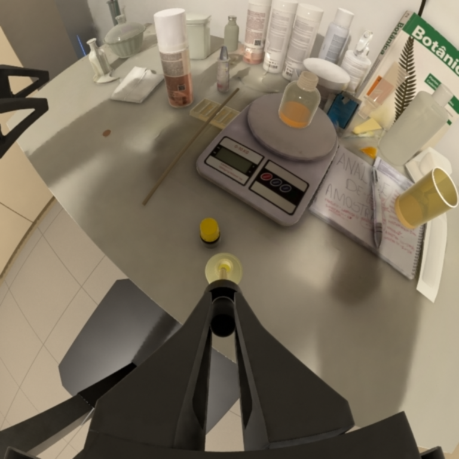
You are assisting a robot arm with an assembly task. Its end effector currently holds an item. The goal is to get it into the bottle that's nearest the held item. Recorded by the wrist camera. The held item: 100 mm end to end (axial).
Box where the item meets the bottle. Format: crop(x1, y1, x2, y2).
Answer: crop(180, 220, 280, 320)
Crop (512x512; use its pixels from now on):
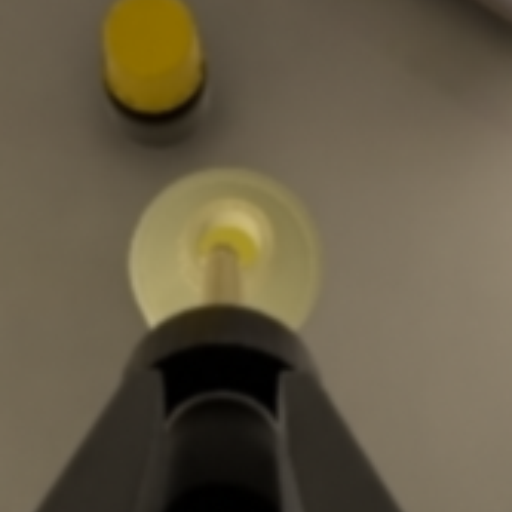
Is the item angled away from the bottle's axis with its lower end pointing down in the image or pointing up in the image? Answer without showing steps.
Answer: up
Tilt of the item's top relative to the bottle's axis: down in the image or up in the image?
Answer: down
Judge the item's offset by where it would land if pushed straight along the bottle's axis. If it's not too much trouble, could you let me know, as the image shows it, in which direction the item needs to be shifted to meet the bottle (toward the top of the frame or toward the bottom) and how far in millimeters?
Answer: Toward the top of the frame, 5.7 mm
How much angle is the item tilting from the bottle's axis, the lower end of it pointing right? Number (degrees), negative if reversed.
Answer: 1
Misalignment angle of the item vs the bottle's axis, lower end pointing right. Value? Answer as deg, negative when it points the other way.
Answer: 1
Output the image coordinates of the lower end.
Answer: [222, 254]
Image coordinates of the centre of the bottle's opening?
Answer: [229, 240]
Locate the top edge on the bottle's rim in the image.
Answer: [229, 210]
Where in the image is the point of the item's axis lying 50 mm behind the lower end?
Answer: [221, 362]
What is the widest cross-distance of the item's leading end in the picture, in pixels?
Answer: 34 px
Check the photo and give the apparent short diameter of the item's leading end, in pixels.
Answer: 32 px
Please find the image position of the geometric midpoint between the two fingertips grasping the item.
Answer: [221, 417]
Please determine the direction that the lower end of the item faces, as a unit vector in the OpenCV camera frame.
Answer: [-0.03, -0.10, 1.00]
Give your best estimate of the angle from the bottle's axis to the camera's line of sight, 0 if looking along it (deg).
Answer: 9 degrees
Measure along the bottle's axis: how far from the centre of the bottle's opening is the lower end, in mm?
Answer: Hard to tell from nearly end-on: roughly 0 to 23 mm. A look from the side would help.
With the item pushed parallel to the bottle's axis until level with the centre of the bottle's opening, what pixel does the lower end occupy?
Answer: [220, 271]
